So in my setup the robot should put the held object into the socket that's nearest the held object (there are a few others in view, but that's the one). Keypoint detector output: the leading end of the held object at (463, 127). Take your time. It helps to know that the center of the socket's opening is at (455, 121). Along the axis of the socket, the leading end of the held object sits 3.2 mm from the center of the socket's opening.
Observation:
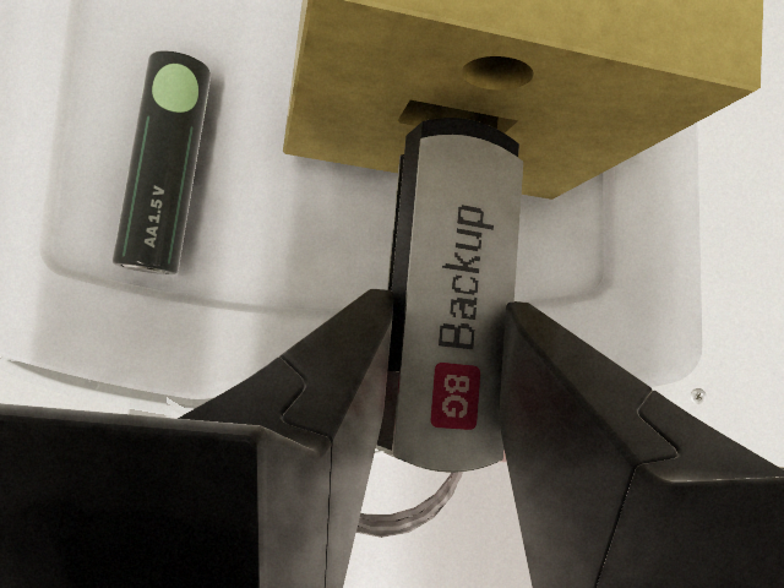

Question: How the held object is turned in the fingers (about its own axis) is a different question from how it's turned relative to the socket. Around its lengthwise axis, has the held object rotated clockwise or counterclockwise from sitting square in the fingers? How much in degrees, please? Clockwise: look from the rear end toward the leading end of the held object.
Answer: 20 degrees clockwise
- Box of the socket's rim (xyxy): [396, 99, 518, 141]

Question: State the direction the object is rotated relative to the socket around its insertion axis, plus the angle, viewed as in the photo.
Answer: clockwise, 8°
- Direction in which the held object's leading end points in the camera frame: [0.09, -0.99, 0.13]
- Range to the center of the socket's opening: 12.3 cm
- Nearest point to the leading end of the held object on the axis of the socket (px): (454, 138)
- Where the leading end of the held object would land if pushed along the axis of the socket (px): (465, 109)

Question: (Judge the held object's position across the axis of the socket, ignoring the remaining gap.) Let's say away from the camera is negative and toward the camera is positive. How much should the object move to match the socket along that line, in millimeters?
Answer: -5 mm
